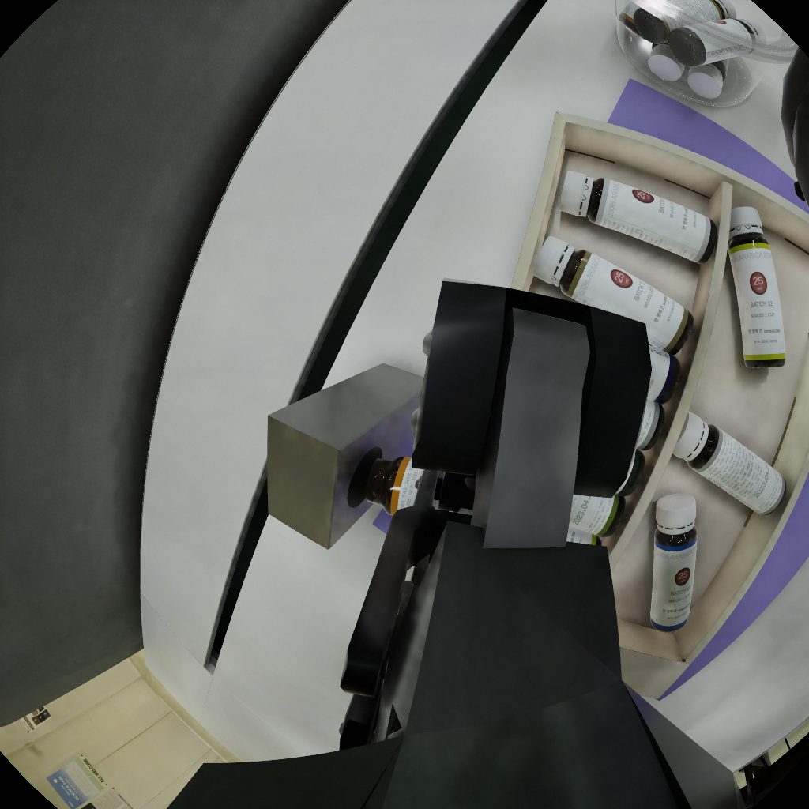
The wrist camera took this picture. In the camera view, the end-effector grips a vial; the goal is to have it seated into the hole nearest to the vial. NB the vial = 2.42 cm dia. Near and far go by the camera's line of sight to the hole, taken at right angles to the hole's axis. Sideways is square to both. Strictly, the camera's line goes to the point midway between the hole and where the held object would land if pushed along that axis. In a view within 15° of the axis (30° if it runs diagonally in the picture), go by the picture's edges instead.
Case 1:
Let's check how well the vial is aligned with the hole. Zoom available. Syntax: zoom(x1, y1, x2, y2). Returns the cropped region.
zoom(340, 400, 470, 530)
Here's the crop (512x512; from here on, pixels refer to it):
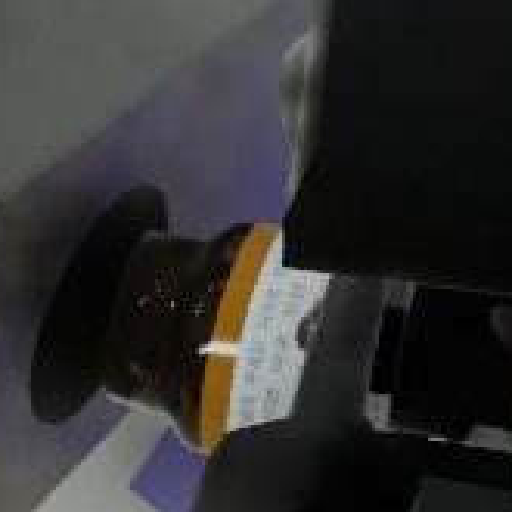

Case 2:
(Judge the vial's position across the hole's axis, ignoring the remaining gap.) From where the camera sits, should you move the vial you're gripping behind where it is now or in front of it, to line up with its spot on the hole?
In front

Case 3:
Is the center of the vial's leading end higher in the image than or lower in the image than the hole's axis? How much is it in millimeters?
0.5 mm higher

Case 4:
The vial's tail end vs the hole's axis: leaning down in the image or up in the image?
Up

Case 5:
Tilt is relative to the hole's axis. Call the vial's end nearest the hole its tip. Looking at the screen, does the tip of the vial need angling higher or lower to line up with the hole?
Higher

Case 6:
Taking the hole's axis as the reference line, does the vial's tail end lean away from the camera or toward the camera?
Away
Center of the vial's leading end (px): (134, 316)
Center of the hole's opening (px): (102, 305)
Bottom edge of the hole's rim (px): (46, 425)
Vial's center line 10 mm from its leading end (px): (228, 337)
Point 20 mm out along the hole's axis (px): (277, 386)
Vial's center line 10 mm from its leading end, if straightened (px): (220, 355)
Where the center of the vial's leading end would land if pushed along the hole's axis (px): (111, 305)
